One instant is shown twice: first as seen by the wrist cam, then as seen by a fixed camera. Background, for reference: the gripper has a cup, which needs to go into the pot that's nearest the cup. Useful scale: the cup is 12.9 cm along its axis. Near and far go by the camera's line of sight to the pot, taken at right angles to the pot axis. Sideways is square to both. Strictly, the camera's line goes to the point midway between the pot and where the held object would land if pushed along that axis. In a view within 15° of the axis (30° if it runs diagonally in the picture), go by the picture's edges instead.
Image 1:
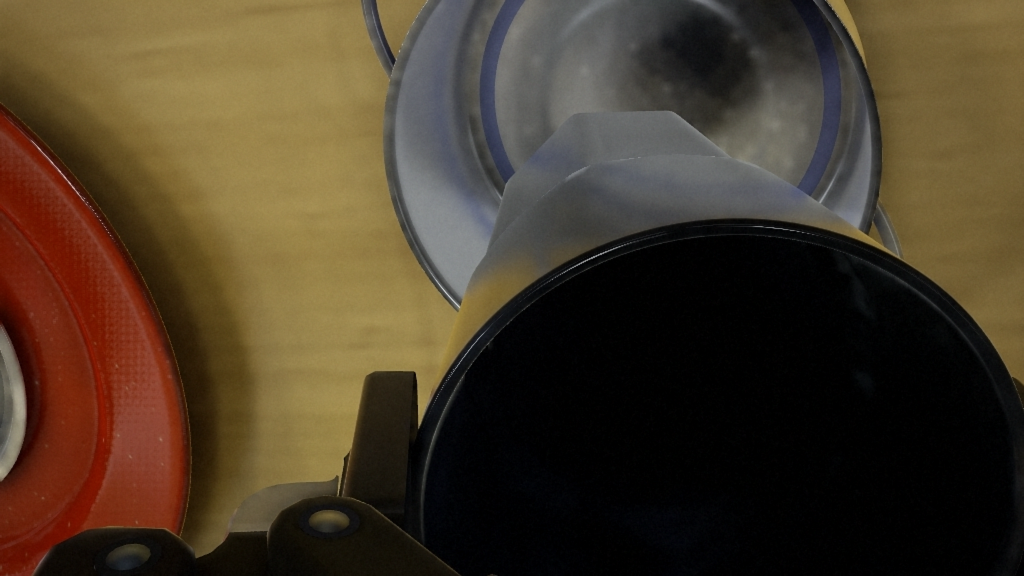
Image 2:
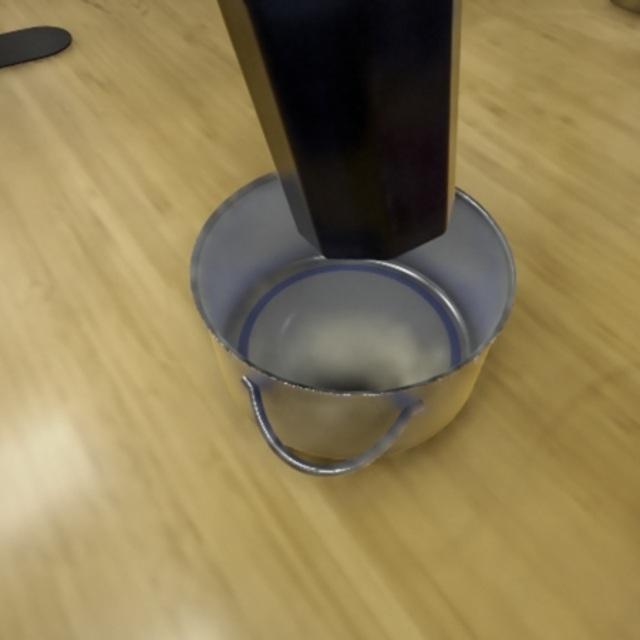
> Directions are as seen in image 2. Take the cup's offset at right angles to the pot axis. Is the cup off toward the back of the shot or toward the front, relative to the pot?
Toward the back

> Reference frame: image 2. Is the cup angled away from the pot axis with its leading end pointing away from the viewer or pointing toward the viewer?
toward

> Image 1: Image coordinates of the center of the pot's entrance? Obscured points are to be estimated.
(619, 166)

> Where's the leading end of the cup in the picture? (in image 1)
(621, 225)

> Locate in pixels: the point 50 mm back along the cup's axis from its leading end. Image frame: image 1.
(646, 300)

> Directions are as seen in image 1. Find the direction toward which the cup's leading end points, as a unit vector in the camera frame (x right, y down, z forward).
[0.00, -0.33, 0.94]

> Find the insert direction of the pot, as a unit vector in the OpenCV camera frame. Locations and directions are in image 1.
[0.25, -0.39, 0.88]

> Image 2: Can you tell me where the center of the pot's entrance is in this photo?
(353, 255)

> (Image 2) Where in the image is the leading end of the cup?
(376, 217)

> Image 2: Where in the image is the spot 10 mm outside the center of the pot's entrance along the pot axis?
(354, 234)

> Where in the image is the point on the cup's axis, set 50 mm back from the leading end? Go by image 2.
(353, 65)

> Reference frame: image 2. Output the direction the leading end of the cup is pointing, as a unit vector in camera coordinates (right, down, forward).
[0.17, 0.72, 0.68]

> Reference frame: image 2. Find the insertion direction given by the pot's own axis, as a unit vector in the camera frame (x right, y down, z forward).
[-0.02, 0.59, 0.81]

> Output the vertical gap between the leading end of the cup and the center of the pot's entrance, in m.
0.0112 m

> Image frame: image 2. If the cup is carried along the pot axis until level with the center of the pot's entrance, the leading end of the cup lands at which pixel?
(374, 241)

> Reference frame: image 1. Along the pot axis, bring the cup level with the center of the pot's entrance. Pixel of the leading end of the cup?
(629, 208)

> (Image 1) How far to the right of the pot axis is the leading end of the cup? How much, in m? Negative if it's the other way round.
0.0067

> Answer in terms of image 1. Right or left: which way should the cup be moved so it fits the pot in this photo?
left

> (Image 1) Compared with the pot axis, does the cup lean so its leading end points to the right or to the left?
left

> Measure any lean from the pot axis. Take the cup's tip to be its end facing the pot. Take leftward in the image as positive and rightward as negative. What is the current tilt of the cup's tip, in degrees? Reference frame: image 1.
11.4°
